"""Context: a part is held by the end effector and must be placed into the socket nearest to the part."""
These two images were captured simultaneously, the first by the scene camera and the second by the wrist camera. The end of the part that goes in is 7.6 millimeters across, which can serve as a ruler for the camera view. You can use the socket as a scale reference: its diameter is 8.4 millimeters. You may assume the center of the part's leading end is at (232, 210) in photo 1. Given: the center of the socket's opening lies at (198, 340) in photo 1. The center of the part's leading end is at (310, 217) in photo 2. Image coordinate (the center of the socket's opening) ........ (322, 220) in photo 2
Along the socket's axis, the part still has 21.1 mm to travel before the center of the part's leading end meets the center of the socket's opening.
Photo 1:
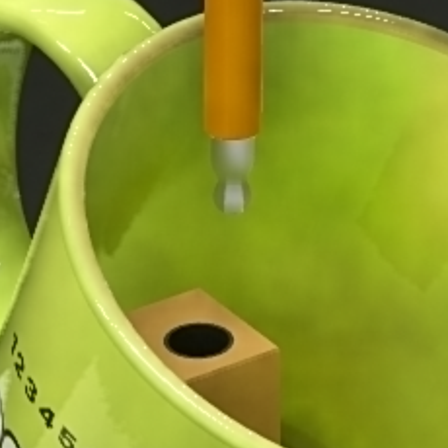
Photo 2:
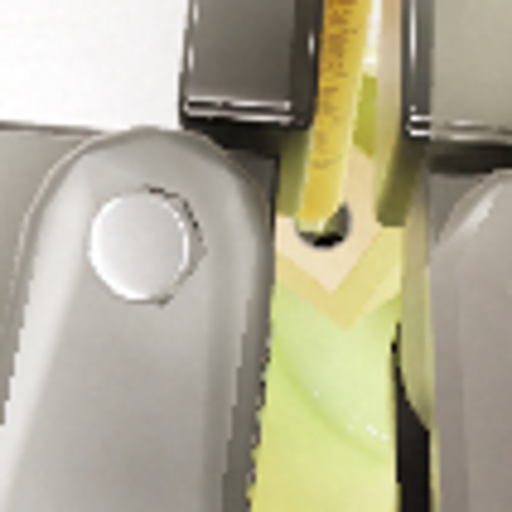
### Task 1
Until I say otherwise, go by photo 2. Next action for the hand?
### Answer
Swing the part's tail end 6 deg to the left, pivoting on its leading end. Move the part 5.1 mm toward the top of the picture. Then guide it straight in.
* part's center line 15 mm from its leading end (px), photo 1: (232, 104)
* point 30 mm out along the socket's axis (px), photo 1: (194, 144)
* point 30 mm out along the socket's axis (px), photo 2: (306, 162)
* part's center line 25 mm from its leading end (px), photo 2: (316, 161)
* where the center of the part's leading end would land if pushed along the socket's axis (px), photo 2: (321, 254)
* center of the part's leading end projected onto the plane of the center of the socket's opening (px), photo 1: (234, 346)
